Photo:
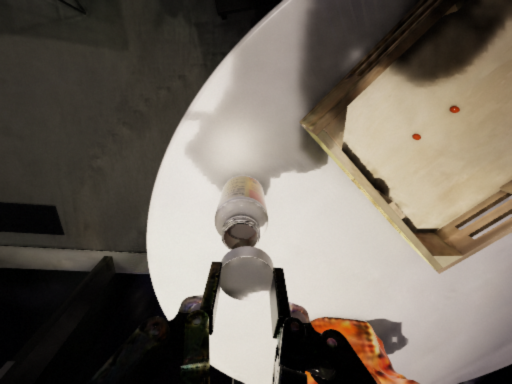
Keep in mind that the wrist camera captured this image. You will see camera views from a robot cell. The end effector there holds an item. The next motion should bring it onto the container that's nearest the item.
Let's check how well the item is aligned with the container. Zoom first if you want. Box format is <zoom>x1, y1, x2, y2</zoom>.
<zoom>180, 190, 320, 330</zoom>
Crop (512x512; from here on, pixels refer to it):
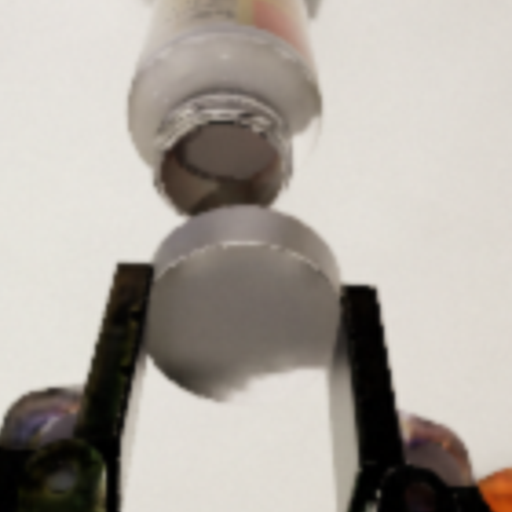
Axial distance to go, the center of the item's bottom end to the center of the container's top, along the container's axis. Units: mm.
41.4 mm
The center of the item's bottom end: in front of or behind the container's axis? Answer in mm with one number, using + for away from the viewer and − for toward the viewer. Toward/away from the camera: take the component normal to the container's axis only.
-4.8
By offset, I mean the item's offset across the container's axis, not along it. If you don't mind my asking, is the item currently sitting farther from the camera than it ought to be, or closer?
closer
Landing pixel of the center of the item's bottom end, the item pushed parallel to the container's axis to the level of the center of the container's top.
[245, 162]
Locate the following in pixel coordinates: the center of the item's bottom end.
[244, 287]
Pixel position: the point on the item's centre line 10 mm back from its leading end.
[242, 323]
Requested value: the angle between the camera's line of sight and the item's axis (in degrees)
41 degrees
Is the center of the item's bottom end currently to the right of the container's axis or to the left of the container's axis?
Right
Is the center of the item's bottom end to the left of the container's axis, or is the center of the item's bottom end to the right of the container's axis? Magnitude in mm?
Right, 5.7 mm
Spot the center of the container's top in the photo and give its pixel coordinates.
[222, 177]
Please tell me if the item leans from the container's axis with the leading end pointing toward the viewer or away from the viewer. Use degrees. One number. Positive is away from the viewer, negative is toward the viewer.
5
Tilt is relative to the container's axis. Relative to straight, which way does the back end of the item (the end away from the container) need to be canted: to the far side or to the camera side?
Far side
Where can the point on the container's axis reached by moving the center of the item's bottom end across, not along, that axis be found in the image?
[215, 304]
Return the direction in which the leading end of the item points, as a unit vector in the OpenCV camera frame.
[-0.02, -0.36, 0.93]
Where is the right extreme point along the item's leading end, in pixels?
[341, 289]
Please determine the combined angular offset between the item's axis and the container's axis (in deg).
5 degrees
